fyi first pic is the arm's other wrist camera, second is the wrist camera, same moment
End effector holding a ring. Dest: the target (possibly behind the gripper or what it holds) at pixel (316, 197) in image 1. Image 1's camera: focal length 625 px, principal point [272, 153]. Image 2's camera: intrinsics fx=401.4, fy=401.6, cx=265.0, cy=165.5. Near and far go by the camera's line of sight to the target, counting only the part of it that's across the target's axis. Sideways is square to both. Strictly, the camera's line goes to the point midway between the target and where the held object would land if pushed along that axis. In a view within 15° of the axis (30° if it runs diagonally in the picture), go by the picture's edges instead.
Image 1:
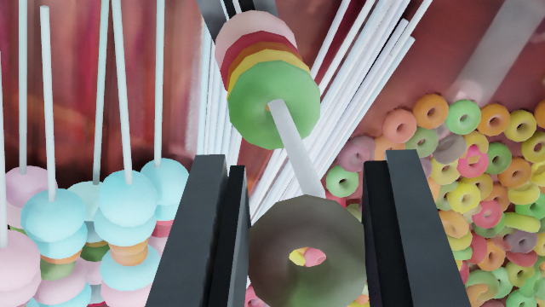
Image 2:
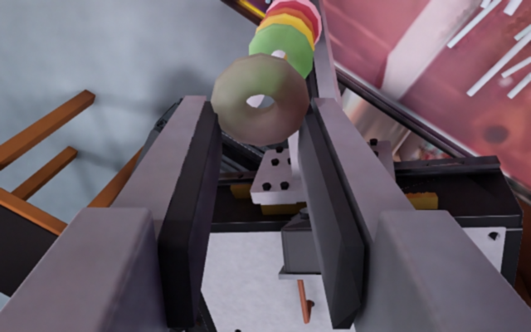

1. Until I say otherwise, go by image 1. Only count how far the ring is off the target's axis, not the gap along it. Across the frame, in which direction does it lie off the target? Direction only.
left

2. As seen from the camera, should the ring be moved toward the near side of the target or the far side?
near

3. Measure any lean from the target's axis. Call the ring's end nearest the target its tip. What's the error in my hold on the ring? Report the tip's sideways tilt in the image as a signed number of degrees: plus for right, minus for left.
10°

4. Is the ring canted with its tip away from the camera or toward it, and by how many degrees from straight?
Tip away from the camera, 12°
